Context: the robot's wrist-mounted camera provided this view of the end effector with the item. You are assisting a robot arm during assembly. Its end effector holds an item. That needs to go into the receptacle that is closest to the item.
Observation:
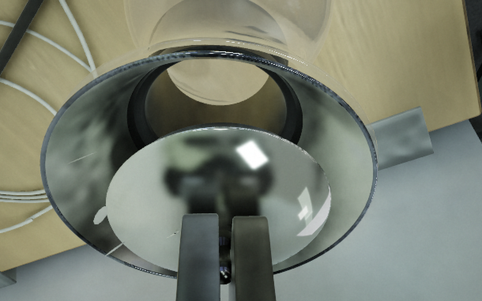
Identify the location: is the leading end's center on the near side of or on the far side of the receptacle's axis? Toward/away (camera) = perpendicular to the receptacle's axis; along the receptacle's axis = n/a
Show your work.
Leading end at [220, 190], receptacle at [214, 194]
Gap along the axis ≈ 2.3 mm
Pushed straight in, it lands at [220, 183]
Its miss has a component of 11.5 px to the near side
Scale that way ≈ 2.71 px/mm
Offset = 11.5 / 2.71 = 4.2 mm
So: near side

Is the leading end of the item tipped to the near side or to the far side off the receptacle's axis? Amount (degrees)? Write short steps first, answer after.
If it were straight, the item would be seen about 48° from end-on
It's seen about 47° from end-on
Its rear end leans 48 - 47 = 1° to the near side, so its leading end points to the far side
So: far side, 1°

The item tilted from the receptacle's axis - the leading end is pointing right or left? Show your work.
Leading end at [220, 190]
20 mm back along its center line: [222, 261]
If it were straight, that would be at [216, 262]
The difference has a component of 6.2 px right
At about 4.8 px/mm, that's 6.2 / 4.8 = 1.3 mm
Its rear end leans asin(1.3 / 20) = 4° that way, so its leading end points left
So: left
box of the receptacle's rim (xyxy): [52, 58, 373, 278]
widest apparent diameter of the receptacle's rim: 321 px
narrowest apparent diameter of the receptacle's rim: 220 px
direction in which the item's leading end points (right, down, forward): [-0.08, -0.68, 0.73]
